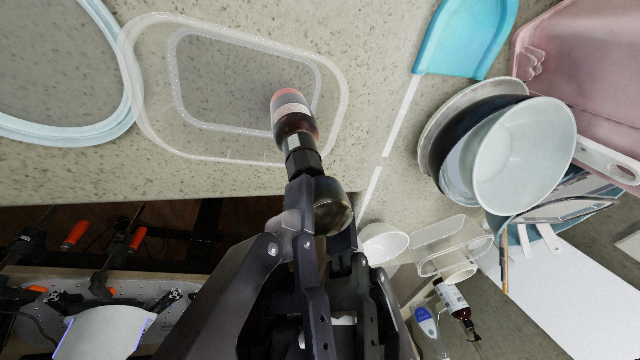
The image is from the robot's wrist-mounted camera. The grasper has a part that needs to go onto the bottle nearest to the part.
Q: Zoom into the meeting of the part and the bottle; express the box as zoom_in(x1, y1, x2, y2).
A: zoom_in(240, 140, 340, 240)
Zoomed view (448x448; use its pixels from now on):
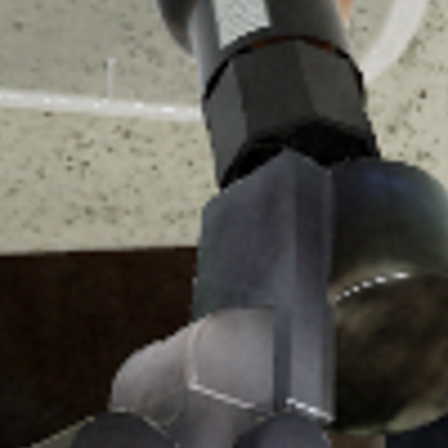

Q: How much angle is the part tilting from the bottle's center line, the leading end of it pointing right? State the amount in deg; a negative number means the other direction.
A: -4

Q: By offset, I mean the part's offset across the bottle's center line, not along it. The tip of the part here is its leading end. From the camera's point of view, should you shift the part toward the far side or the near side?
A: The near side

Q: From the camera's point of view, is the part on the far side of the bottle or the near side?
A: The far side

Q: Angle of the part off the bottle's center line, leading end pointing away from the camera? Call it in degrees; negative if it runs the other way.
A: 2
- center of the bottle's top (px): x=305, y=183
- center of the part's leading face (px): x=353, y=243
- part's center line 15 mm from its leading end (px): x=380, y=311
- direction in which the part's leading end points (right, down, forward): [-0.26, -0.59, 0.76]
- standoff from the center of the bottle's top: 0.0119 m
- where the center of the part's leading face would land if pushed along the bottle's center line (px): x=338, y=193
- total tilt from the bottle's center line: 4°
